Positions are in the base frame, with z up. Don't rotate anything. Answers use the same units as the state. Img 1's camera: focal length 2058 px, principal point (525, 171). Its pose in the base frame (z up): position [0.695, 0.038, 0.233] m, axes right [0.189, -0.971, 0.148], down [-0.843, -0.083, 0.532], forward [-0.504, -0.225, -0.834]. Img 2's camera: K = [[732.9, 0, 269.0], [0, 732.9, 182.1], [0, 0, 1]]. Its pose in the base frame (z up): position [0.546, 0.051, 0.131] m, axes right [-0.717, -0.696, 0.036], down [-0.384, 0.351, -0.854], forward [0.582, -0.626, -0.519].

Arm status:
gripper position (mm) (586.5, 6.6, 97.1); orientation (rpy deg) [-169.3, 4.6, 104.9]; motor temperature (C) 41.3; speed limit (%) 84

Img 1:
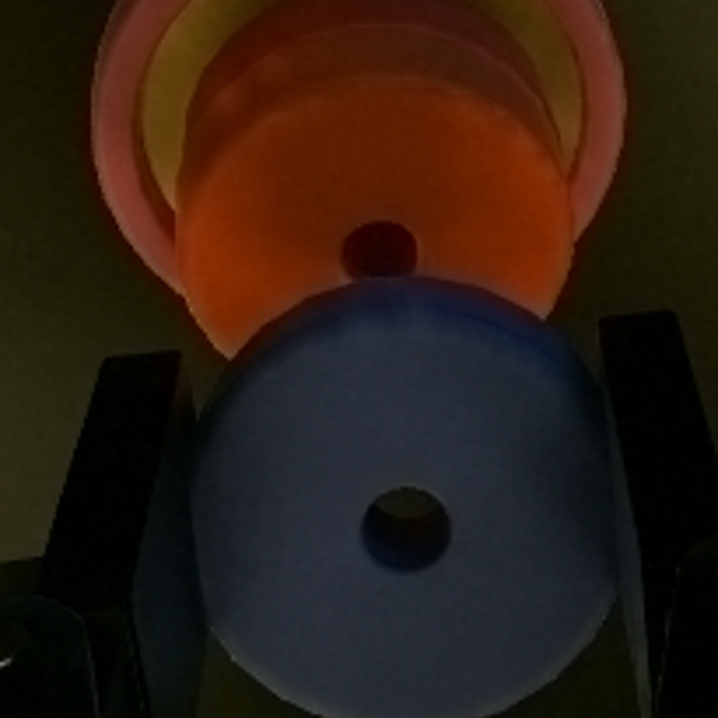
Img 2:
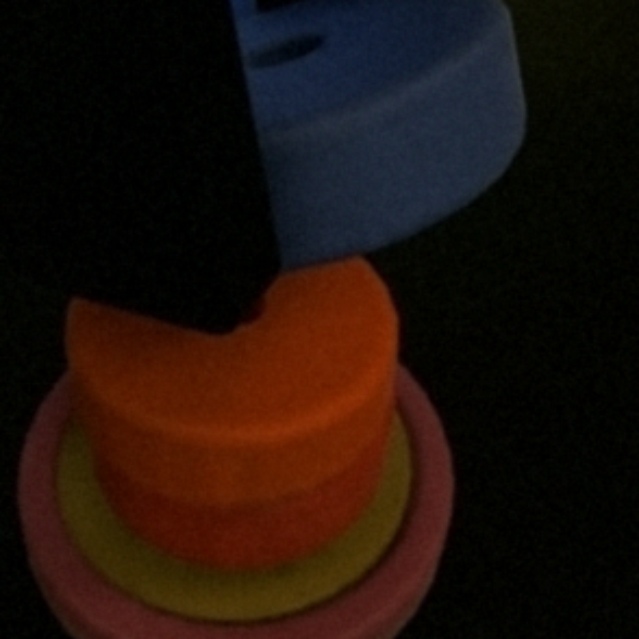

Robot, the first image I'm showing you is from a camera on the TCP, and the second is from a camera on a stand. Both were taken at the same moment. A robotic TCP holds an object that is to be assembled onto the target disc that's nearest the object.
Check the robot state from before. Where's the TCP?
(586.5, 6.6, 97.1)
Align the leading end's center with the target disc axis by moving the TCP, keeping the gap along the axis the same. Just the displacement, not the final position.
(8.7, 1.8, 0.0)
